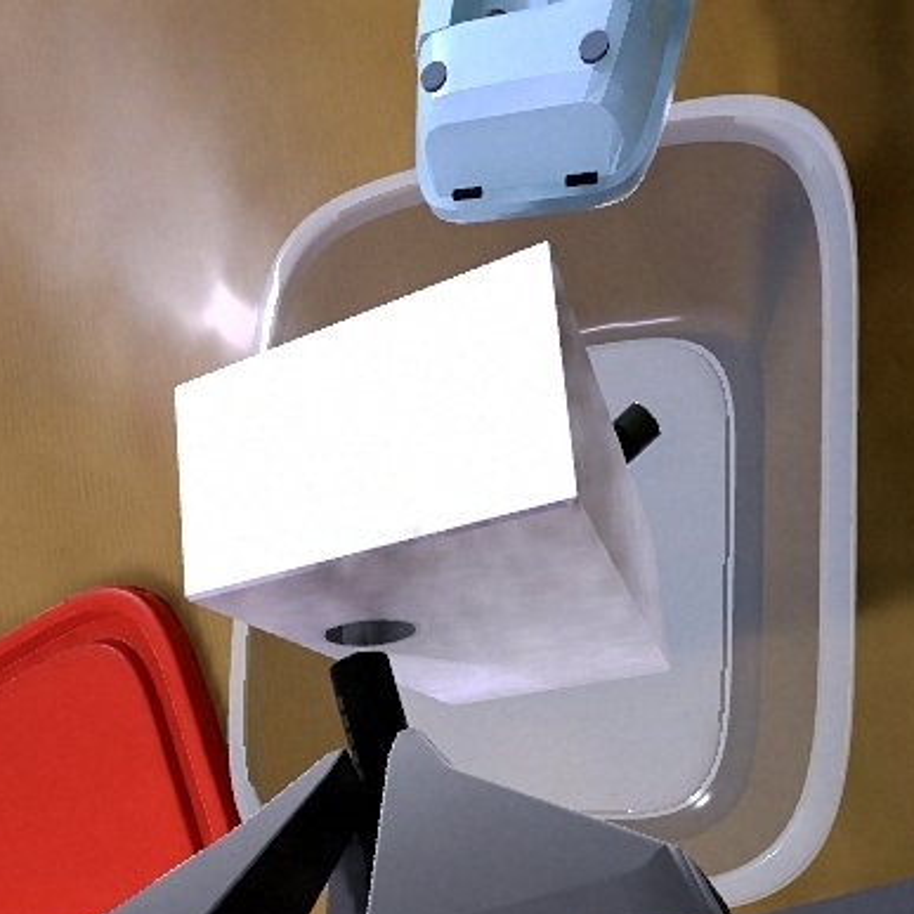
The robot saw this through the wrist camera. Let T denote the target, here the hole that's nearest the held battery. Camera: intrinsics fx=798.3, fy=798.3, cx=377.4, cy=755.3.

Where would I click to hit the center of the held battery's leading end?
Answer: (355, 655)
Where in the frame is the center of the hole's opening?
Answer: (369, 633)
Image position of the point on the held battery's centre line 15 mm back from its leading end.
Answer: (379, 741)
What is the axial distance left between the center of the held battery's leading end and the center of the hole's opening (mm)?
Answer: 3 mm
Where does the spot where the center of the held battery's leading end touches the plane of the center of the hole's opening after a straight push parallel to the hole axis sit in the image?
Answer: (354, 636)
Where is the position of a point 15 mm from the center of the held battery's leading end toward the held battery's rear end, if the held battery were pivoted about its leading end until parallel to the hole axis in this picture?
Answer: (362, 745)
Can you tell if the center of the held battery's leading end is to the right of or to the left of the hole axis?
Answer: left
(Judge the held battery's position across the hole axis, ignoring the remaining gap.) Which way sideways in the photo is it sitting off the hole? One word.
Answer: left
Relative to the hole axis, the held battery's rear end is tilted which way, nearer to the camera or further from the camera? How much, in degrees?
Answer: nearer, 5.2°
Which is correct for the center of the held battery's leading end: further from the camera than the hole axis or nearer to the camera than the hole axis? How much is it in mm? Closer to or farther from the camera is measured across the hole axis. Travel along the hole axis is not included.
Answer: further, 1 mm
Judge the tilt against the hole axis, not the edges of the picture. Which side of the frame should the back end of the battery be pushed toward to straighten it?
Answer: Left
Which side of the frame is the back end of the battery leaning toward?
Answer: Right
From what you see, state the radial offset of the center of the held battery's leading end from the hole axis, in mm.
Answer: 3 mm
